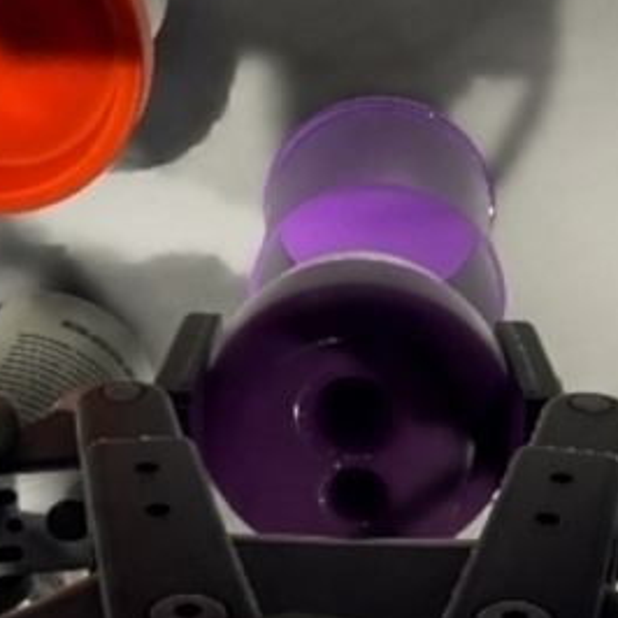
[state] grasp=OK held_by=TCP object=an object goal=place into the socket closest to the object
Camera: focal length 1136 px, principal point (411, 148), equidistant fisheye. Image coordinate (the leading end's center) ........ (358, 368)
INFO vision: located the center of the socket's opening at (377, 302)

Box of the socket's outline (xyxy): [257, 190, 498, 404]
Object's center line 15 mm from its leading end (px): (357, 409)
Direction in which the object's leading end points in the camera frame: [-0.03, -0.22, 0.97]
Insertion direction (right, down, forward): [-0.02, -0.34, 0.94]
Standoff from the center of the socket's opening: 1.27 cm
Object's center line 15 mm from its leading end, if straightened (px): (356, 419)
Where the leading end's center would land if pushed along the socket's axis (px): (360, 330)

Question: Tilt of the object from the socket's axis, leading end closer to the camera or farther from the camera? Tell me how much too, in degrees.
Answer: 7.0° farther

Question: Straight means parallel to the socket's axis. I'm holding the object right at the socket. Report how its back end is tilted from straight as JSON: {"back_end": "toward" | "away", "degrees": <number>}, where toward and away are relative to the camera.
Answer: {"back_end": "toward", "degrees": 7.0}

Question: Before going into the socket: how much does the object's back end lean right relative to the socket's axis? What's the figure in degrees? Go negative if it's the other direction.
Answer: 0.4

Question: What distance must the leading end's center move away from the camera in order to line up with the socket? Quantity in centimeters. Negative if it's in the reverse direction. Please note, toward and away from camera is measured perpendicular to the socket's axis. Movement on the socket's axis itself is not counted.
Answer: -0.54

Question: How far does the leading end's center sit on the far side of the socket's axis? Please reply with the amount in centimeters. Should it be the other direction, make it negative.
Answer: 0.54

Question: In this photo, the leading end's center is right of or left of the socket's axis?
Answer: Left

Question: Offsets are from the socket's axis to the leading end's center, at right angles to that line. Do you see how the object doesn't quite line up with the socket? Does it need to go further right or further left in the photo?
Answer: It needs to go further right.
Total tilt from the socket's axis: 7.0°
